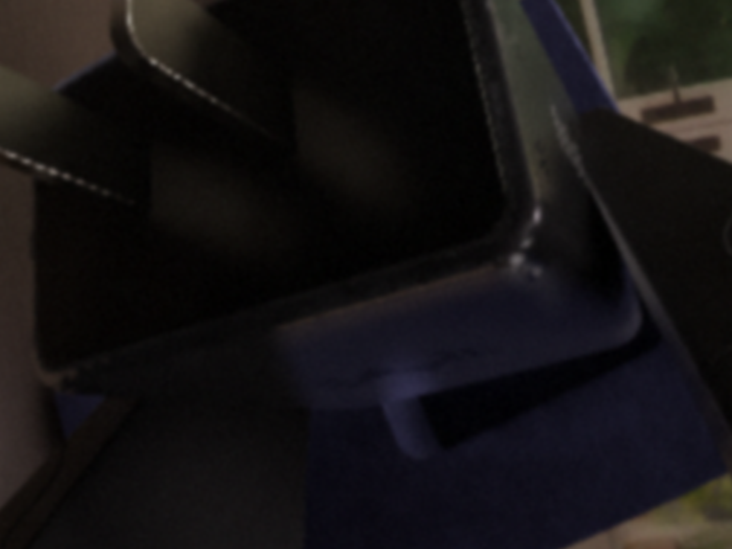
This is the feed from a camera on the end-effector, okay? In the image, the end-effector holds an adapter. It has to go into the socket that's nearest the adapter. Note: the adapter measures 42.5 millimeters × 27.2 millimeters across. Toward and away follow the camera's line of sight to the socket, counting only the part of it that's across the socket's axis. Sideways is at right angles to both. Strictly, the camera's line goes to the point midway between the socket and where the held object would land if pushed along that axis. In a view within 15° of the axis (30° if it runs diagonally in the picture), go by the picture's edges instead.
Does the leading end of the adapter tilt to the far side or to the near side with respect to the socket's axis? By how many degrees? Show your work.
Leading end at (464, 279)
50 mm back along its center line: (227, 156)
If it were straight, that would be at (240, 161)
The difference has a component of 13.6 px to the far side
At about 10.54 px/mm, that's 13.6 / 10.54 = 1.3 mm
Its tail end leans asin(1.3 / 50) = 1° that way, so its leading end points to the near side
Answer: Near side, 1°
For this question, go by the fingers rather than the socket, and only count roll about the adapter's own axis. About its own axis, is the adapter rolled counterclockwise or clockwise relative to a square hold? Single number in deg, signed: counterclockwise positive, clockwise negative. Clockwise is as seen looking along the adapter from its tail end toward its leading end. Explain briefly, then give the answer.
Across its leading end, its midline runs from (445, 184) to (485, 380)
Square in the fingers, that would run from (437, 187) to (494, 378)
So it's rolled about 5° clockwise
Answer: -5
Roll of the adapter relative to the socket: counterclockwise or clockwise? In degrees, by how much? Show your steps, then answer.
Across its leading end, its midline runs from (445, 184) to (485, 380)
Matched to the socket, that would run from (426, 192) to (506, 373)
So it's rolled about 12° clockwise
Answer: Clockwise, 12°
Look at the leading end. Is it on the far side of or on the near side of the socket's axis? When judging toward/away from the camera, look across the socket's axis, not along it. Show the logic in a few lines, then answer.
Leading end at (464, 279), socket at (496, 319)
Gap along the axis ≈ 12.6 mm
Pushed straight in, it lands at (491, 293)
Its miss has a component of 15.4 px to the far side
Scale that way ≈ 6.51 px/mm
Offset = 15.4 / 6.51 = 2.4 mm
Answer: Far side
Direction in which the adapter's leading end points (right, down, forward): [0.27, 0.21, 0.94]
